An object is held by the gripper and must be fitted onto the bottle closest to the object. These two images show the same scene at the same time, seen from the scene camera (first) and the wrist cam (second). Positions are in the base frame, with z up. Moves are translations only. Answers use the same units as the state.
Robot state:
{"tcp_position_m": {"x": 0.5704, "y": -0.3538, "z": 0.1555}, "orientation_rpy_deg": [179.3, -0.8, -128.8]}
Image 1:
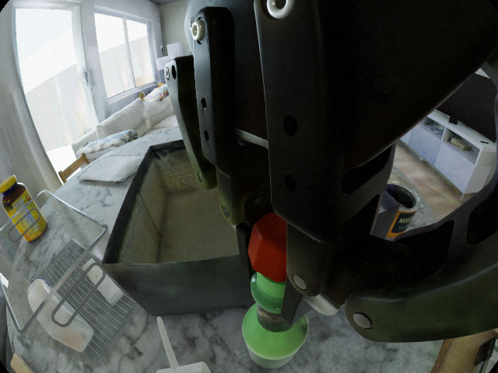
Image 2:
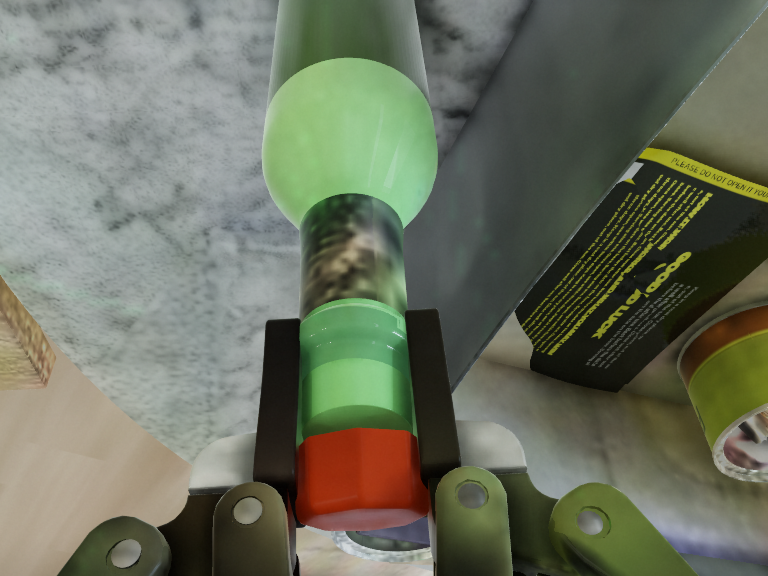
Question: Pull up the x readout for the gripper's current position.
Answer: 0.5704 m

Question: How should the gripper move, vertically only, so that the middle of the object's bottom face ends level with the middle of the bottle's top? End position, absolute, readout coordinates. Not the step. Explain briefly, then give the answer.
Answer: Now at {"x": 0.5704, "y": -0.3538, "z": 0.1555}
Move by {"x": 0.0000, "y": 0.0000, "z": -0.0037}
x: 0.5704 + 0.0000 = 0.5704
y: -0.3538 + 0.0000 = -0.3538
z: 0.1555 - 0.0037 = 0.1518
=> {"x": 0.5704, "y": -0.3538, "z": 0.1518}
